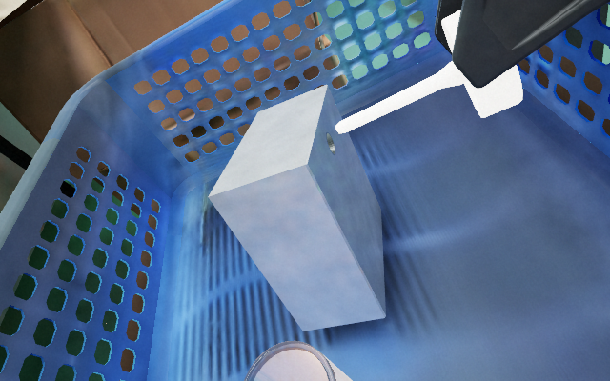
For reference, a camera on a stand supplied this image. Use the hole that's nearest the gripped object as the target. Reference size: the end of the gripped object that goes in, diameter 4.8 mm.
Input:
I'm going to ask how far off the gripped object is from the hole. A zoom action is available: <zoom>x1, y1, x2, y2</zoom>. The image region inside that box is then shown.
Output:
<zoom>270, 80, 400, 210</zoom>
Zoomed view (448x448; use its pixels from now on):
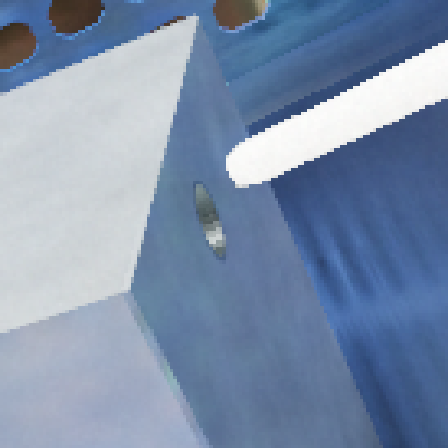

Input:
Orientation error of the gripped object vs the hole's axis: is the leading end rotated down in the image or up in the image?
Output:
down

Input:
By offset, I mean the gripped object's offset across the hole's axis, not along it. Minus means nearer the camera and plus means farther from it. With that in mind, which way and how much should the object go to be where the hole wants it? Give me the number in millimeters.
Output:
+4 mm

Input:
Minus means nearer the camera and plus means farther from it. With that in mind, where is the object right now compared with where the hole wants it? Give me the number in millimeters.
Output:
-4 mm

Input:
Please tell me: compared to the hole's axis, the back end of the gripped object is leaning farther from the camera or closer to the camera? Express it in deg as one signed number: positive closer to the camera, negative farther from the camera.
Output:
3.0
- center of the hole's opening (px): (210, 220)
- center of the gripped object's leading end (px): (233, 171)
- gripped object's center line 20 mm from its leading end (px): (407, 87)
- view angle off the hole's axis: 75.8 degrees
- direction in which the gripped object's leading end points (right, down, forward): [-0.84, 0.36, 0.40]
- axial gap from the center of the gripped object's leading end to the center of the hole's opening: 5 mm
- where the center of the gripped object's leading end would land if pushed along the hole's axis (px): (189, 187)
